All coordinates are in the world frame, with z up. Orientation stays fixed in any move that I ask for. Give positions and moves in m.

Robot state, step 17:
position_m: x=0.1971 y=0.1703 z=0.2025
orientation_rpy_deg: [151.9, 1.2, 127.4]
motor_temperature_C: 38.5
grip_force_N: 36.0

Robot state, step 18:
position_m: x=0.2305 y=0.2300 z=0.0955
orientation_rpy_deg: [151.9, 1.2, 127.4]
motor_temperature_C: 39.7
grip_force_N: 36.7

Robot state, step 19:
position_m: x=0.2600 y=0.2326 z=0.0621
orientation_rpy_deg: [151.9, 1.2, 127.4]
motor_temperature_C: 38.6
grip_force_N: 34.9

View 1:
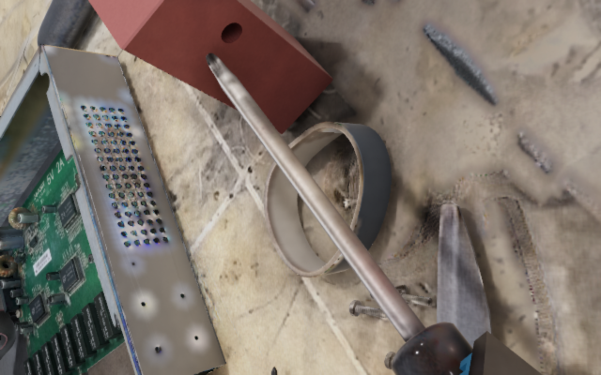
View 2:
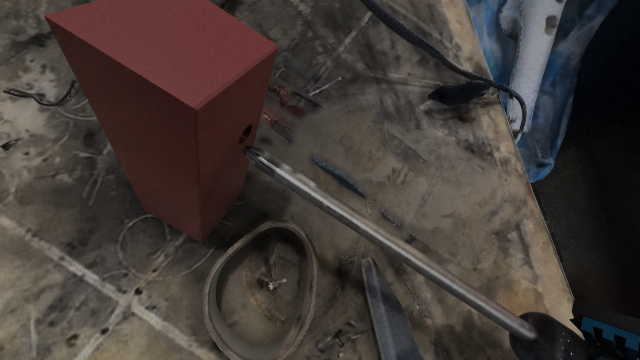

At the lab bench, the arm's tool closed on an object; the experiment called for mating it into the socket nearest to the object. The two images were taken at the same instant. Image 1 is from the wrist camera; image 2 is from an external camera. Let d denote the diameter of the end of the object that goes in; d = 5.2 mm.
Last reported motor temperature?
38.6 C
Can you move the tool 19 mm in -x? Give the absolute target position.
x=0.2410 y=0.2326 z=0.0621
